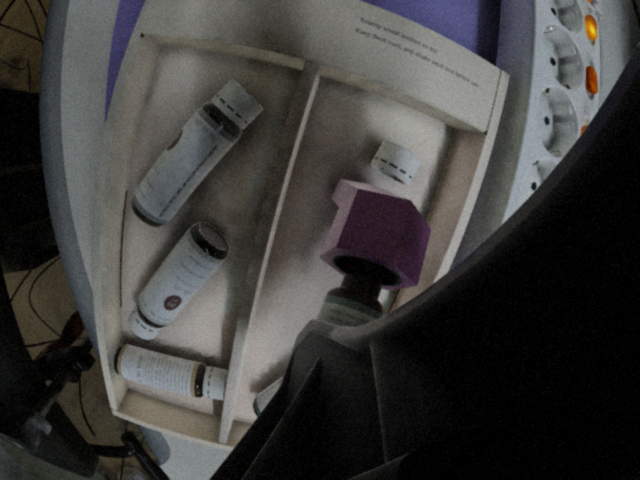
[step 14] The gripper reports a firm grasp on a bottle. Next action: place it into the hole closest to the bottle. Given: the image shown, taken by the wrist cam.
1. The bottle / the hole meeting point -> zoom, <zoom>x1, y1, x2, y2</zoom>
<zoom>300, 240, 430, 370</zoom>
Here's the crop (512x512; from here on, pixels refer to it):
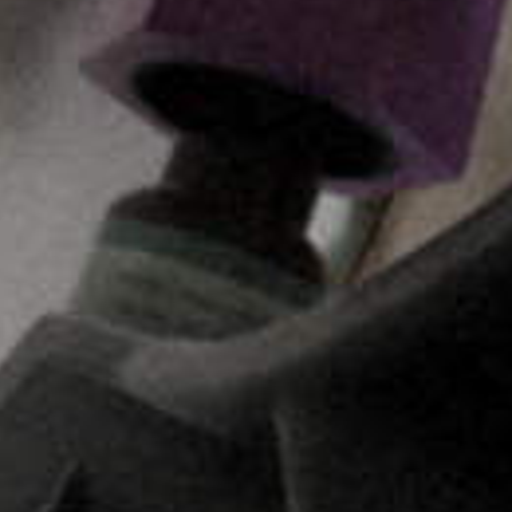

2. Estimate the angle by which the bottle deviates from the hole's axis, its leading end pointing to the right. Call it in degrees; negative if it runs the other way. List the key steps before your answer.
Leading end at x=246, y=166
10 mm back along its center line: x=214, y=257
If it were straight, that would be at x=215, y=257
The difference has a component of 1.1 px to the left
At about 10.01 px/mm, that's 1.1 / 10.01 = 0.1 mm
Its back end leans asin(0.1 / 10) = 1° that way, so its leading end points to the right
=> 1

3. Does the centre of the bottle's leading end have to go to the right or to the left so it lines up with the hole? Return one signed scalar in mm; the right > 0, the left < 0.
0.2

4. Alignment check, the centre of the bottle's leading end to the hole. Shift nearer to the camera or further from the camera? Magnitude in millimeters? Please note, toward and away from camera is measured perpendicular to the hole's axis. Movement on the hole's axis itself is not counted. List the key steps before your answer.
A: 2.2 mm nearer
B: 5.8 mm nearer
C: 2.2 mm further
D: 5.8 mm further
Leading end at x=246, y=166, hole at x=263, y=125
Gap along the axis ≈ 2.9 mm
Pushed straight in, it lands at x=255, y=140
Its miss has a component of 16.8 px further from the camera
Scale that way ≈ 2.91 px/mm
Offset = 16.8 / 2.91 = 5.8 mm
=> B

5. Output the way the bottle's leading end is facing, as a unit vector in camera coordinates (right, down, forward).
[0.36, -0.87, 0.34]

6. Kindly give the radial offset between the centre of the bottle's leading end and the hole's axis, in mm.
5.8
